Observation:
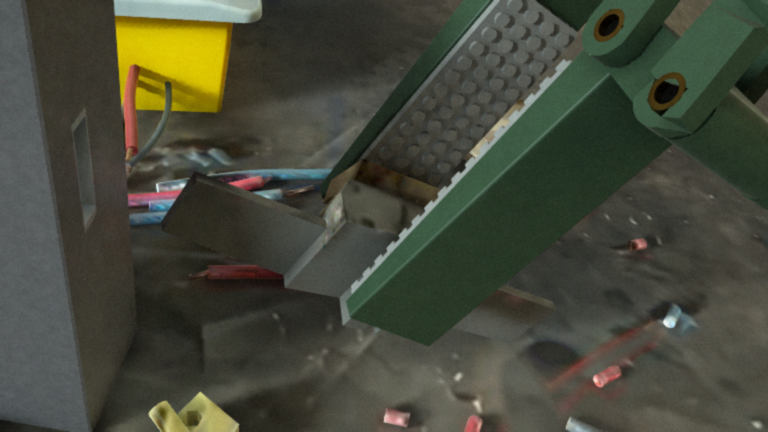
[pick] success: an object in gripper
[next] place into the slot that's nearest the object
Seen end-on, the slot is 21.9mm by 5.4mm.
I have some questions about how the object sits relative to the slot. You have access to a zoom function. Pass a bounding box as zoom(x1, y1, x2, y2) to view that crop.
zoom(20, 0, 450, 430)
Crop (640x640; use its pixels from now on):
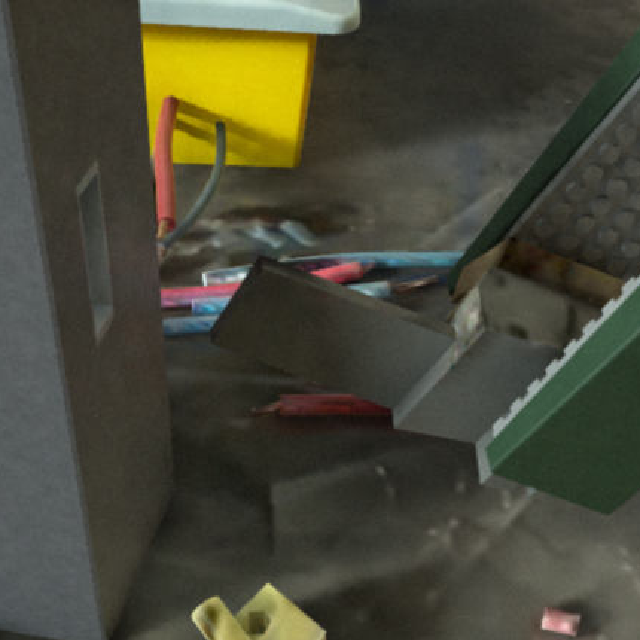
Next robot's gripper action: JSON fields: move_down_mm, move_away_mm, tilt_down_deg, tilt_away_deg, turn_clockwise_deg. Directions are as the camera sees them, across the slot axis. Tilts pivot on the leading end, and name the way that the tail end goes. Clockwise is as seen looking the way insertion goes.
{"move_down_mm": -2.3, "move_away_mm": -20.7, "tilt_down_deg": -8, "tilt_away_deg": -26, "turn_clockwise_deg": 5}
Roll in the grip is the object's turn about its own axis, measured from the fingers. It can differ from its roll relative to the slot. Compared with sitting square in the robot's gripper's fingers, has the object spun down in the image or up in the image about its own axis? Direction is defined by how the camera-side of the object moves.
down
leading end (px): (232, 300)
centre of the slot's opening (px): (96, 257)
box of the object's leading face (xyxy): [207, 254, 260, 343]
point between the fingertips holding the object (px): (535, 377)
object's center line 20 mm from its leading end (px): (361, 342)
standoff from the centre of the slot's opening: 12.4 mm
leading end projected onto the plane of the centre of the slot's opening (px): (144, 283)
